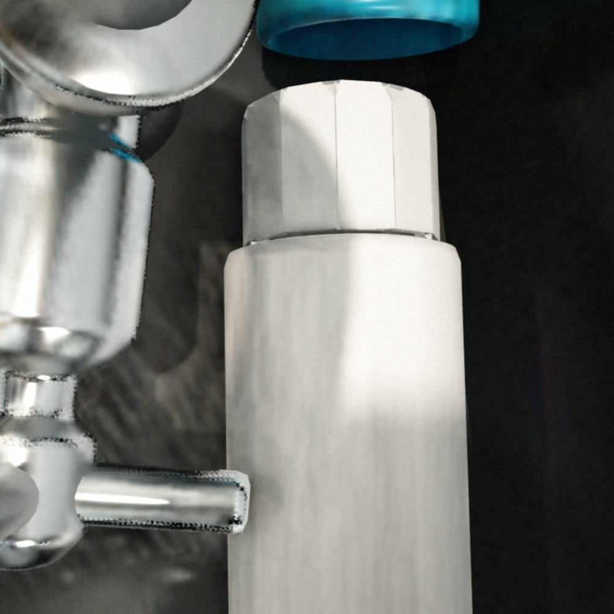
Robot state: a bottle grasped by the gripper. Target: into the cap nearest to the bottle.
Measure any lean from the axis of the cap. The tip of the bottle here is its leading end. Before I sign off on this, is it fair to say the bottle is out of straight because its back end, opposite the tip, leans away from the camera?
No
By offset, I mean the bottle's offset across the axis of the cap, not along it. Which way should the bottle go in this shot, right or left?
It should go right.
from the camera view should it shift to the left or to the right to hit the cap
to the right
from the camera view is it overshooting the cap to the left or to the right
to the left
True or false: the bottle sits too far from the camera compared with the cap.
False
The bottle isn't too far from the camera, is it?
No, it isn't.
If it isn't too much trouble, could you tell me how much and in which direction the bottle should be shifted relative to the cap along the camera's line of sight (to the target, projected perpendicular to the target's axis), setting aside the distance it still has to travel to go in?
7 mm away from the camera
